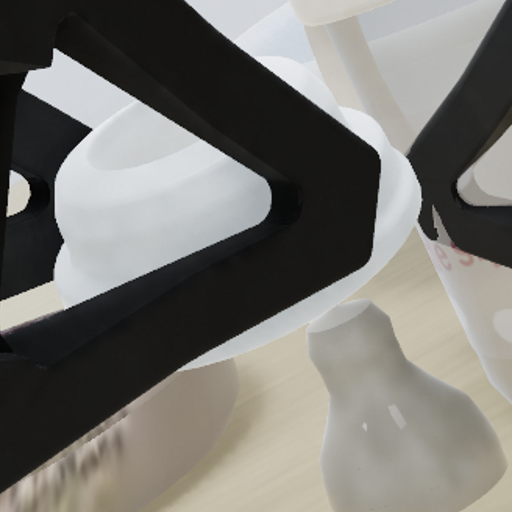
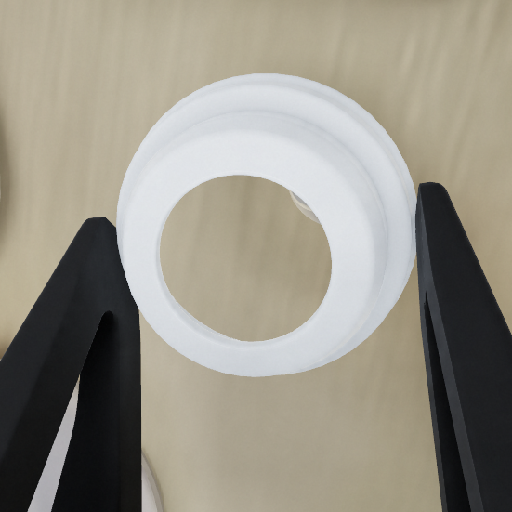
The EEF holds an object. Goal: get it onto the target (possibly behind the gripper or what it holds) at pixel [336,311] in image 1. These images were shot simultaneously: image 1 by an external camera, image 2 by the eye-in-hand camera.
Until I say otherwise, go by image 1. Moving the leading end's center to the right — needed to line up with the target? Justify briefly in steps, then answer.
Leading end at (243, 264), target at (336, 311)
Gap along the axis ≈ 11.3 mm
Pushed straight on, it lands at (278, 335)
Its miss has a component of 62.8 px to the left
Scale that way ≈ 7.35 px/mm
Offset = 62.8 / 7.35 = 8.5 mm
Answer: Yes

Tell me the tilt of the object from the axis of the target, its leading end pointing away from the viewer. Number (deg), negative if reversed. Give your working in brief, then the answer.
If it were straight, the object would be seen about 78° from end-on
It's seen about 65° from end-on
Its back end leans 78 - 65 = 13° toward the viewer, so its leading end points away from the viewer
Answer: 13

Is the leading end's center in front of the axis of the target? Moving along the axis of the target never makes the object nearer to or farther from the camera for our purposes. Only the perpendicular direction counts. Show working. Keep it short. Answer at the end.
Image 1: leading end at (243, 264), target at (336, 311)
Image 2: leading end at (267, 225), target at (312, 181)
Let g be the gap along the axis, d the offset away from image 1's camera, and s the offset to the right in image 1
s ≈ -8.5 mm
In image 1 it looks 11.2 mm out along the axis: 0.97 g + 0.26 d = 11.2
In image 2 it looks 5.5 mm across the axis (down is positive): -0.67 d - 0.75 s = 5.5
Solving: g = 11.2 mm, d = 1.3 mm
Answer: No
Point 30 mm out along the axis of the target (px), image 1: (242, 115)
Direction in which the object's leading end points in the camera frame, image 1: [0.45, 0.79, 0.41]
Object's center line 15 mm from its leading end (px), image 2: (252, 248)
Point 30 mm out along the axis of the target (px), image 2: (256, 196)
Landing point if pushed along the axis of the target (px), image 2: (287, 217)

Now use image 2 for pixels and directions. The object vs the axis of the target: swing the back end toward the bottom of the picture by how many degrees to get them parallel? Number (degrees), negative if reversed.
-8
